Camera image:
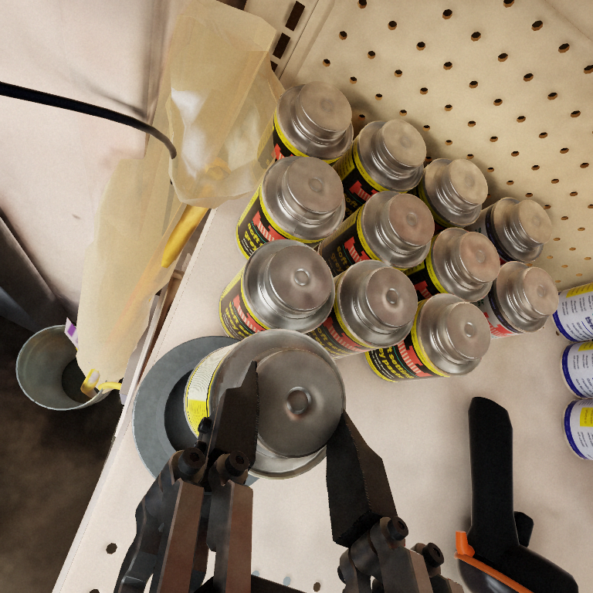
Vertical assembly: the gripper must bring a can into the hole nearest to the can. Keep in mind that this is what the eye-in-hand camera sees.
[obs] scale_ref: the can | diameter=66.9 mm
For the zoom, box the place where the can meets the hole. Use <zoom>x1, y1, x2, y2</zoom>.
<zoom>130, 340, 330, 540</zoom>
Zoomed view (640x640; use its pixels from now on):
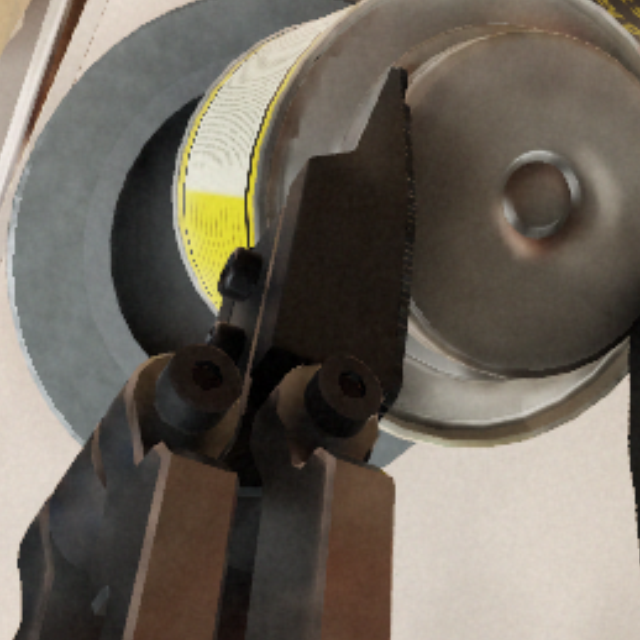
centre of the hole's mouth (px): (278, 234)
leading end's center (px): (343, 186)
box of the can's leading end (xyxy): [172, 19, 497, 363]
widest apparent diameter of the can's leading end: 350 px
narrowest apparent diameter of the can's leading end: 324 px
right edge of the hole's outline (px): (432, 233)
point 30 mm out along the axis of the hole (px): (310, 236)
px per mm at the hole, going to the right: 4.7
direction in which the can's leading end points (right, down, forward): [-0.40, 0.21, 0.89]

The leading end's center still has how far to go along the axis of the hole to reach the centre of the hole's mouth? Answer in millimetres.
Can't tell exactly from nearly end-on: roughly 8 to 37 mm. A look from the side would settle it.
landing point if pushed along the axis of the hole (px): (314, 188)

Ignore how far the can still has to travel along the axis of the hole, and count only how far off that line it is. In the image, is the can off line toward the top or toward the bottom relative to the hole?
Toward the top

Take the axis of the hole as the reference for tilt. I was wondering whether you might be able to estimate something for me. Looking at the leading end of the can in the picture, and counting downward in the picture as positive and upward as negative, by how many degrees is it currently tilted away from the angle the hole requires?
-2.2°

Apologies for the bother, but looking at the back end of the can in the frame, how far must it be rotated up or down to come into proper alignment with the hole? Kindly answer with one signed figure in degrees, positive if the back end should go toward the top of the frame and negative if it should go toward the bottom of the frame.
+2.2°

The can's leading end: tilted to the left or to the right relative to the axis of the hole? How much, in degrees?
0.6° left
